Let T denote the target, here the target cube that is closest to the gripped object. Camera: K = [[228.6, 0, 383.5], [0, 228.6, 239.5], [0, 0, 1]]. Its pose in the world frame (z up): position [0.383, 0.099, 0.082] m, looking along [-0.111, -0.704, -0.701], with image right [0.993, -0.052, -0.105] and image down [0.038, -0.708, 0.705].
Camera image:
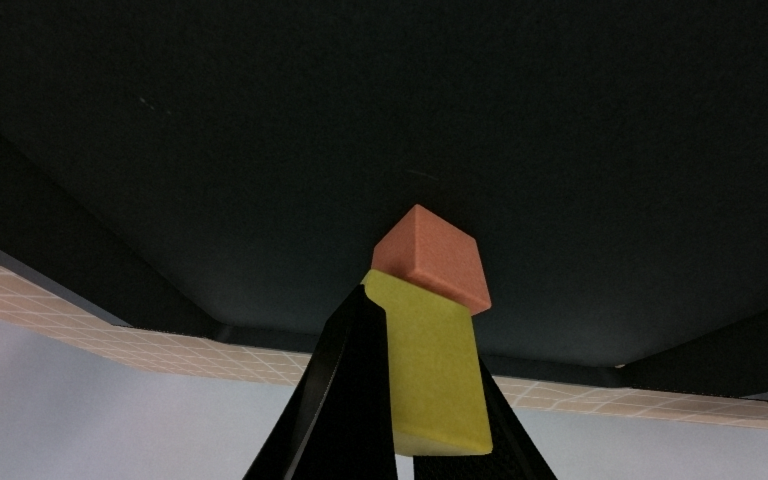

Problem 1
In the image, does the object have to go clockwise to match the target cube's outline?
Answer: Yes.
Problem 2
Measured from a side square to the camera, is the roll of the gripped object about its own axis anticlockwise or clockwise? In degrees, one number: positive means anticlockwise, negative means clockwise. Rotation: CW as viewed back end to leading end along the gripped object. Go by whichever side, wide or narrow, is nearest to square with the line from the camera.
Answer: -25
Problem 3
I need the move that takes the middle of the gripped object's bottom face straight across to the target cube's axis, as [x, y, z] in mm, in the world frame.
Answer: [9.8, -6.5, 0.0]
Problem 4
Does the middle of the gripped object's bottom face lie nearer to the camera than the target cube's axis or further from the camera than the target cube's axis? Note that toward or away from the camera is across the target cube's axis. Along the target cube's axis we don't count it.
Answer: Nearer
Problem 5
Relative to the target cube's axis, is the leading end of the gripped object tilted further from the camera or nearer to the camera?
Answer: Further
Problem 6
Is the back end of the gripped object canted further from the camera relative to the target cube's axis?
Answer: No
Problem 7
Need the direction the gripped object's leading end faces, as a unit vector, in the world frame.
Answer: [0.02, -0.05, -1.00]
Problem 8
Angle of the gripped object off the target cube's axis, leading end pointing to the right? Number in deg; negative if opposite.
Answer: 1
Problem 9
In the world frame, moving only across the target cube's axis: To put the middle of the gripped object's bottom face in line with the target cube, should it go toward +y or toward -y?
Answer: -y
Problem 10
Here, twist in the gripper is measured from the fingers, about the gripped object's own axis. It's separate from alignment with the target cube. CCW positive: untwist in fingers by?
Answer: -9°
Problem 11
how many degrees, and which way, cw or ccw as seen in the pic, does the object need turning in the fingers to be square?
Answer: 9° cw
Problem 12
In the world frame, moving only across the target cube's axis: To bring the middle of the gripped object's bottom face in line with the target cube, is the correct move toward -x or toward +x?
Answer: +x
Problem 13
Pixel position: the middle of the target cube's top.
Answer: [424, 309]
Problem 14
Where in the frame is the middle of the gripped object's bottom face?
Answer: [397, 311]
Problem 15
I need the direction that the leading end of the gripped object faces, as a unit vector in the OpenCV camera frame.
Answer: [0.13, -0.66, 0.74]
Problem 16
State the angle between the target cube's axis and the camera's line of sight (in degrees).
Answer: 61°
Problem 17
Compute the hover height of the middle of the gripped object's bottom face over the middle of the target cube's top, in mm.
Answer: 5.1 mm
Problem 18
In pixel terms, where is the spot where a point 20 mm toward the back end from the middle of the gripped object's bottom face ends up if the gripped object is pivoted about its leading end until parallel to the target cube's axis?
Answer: [392, 376]
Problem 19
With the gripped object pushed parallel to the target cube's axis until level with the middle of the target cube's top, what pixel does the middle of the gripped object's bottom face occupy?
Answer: [398, 298]
